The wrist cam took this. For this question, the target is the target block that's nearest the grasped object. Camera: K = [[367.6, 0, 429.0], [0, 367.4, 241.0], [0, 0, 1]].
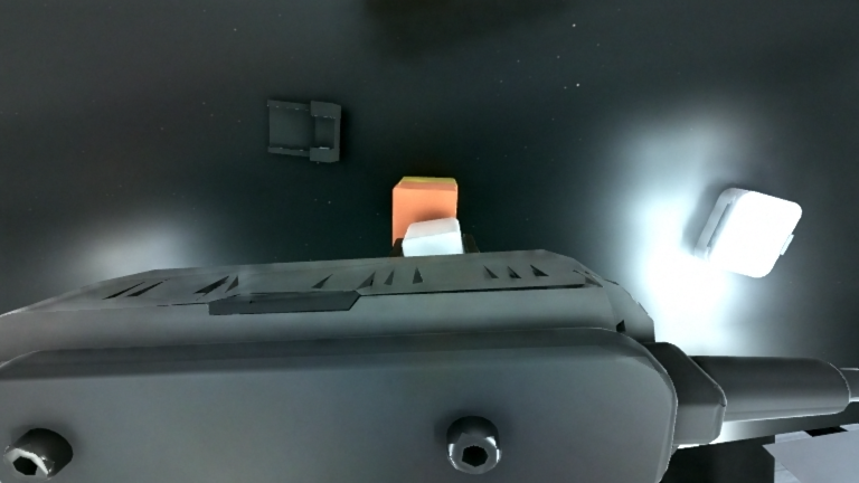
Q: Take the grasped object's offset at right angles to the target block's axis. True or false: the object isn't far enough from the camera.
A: False
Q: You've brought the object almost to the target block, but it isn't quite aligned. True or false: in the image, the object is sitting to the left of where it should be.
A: False
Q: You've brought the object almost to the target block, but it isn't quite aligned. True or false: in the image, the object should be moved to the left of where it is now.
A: True
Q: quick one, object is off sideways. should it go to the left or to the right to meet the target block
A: to the left
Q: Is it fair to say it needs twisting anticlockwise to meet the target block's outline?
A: No
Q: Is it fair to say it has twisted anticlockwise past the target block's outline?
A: Yes
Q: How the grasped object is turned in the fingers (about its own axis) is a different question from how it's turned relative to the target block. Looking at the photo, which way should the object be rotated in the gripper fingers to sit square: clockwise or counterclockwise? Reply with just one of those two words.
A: clockwise
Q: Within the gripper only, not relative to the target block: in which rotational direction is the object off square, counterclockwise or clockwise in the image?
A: Counterclockwise
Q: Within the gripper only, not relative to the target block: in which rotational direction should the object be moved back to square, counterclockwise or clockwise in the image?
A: Clockwise
